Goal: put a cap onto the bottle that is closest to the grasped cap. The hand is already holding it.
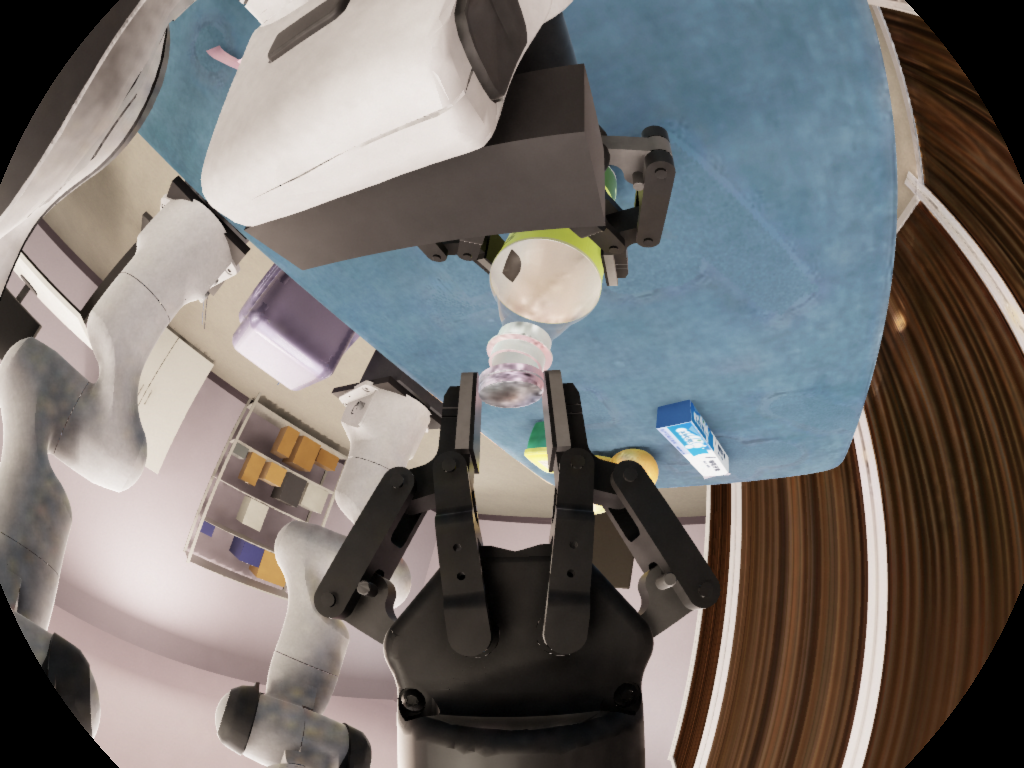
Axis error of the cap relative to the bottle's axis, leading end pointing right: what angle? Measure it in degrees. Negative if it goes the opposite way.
-15
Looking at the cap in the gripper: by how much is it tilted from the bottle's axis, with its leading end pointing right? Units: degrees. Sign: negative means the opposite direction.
-15
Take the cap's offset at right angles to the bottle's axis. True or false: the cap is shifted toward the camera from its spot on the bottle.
True
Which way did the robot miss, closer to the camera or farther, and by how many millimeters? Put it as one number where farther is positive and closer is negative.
-3.9 mm
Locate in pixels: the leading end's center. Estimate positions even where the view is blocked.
[511, 378]
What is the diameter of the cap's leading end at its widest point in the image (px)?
66
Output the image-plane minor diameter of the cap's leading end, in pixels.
31
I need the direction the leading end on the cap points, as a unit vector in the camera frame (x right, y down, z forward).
[-0.03, -0.89, 0.45]
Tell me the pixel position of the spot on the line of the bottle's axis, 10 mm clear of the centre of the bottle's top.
[510, 385]
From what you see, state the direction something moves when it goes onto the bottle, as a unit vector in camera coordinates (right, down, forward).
[0.22, -0.82, 0.52]
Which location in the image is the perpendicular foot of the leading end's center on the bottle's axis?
[510, 383]
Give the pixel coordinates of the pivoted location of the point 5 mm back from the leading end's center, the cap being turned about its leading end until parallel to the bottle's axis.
[508, 388]
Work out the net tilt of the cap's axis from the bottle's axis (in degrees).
15
